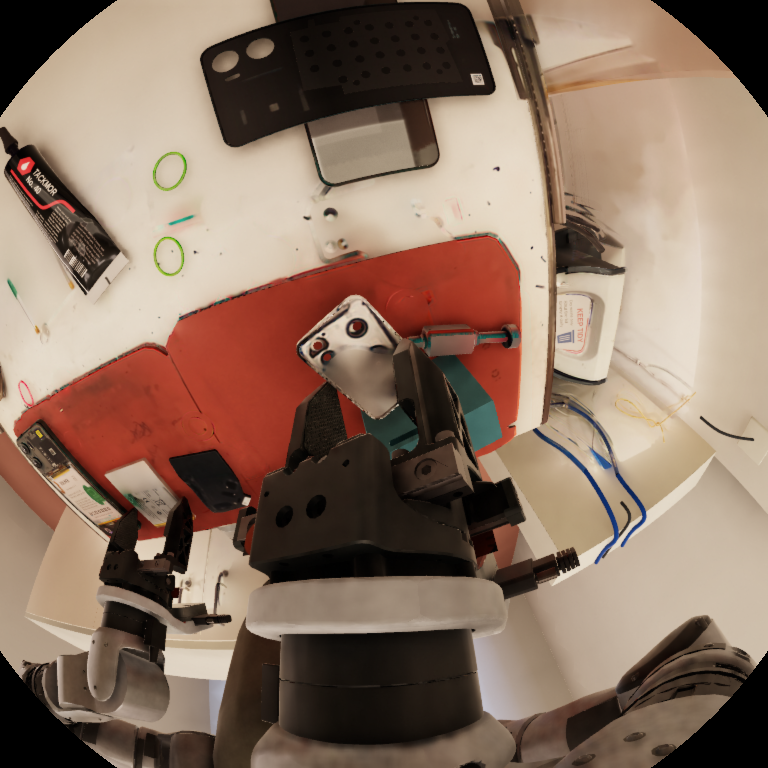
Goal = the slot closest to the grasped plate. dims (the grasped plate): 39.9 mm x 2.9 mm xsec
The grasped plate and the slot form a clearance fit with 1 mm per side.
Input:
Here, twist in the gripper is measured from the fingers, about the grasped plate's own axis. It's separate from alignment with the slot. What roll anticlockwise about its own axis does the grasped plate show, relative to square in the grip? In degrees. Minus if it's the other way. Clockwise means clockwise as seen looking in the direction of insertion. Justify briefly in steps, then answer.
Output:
Across its leading end, its midline runs from [380, 419] to [431, 376]
Square in the fingers, that would run from [378, 413] to [433, 381]
So it's rolled about 15° anticlockwise
=> 15
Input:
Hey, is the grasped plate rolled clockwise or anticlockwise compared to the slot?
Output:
anticlockwise
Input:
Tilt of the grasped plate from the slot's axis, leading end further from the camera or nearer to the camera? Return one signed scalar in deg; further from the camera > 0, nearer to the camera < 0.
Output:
3
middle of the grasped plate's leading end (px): [405, 398]
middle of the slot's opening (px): [421, 428]
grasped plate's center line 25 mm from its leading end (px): [376, 370]
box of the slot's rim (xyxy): [388, 409, 455, 446]
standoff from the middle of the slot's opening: 24.9 mm
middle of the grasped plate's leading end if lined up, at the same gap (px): [406, 398]
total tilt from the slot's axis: 14°
